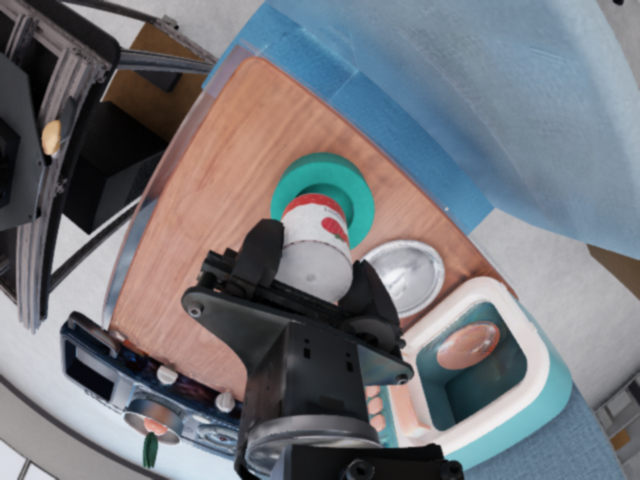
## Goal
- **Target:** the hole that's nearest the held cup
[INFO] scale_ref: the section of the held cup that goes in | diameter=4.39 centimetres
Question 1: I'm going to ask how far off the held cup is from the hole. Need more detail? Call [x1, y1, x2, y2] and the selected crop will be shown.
[250, 110, 430, 290]
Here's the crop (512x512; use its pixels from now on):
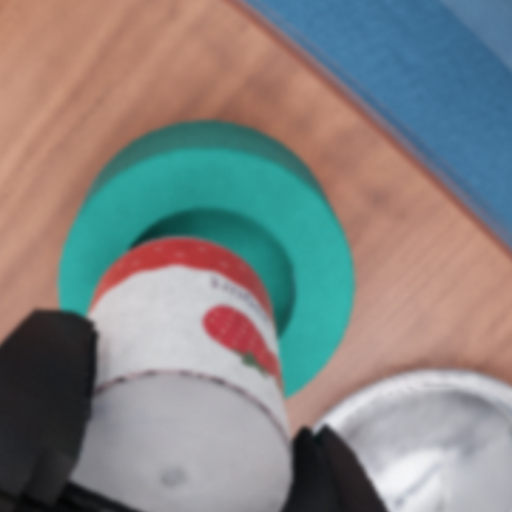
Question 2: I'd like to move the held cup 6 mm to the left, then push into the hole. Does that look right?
Not yet. That move goes the wrong way. Swing the held cup's tail end 4° nearer to the camera, pivoting on its leading end. Shift the held cup 6 mm to the right. Then guide it straight in.
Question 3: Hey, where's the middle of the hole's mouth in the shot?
[206, 293]
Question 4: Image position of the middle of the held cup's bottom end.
[181, 318]
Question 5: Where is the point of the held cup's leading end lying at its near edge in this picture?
[181, 235]
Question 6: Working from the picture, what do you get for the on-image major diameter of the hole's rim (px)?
180
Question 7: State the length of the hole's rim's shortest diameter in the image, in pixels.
164
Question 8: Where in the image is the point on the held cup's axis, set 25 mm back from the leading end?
[177, 374]
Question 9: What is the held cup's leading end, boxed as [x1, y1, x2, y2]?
[91, 235, 271, 393]
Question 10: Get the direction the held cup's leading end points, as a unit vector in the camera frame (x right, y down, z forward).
[0.01, -0.53, 0.85]
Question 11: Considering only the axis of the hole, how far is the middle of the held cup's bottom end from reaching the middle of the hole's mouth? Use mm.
17 mm
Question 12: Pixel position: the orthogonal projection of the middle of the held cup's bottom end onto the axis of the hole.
[207, 321]
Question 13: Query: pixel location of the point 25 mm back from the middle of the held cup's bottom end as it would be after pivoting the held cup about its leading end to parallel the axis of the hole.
[179, 367]
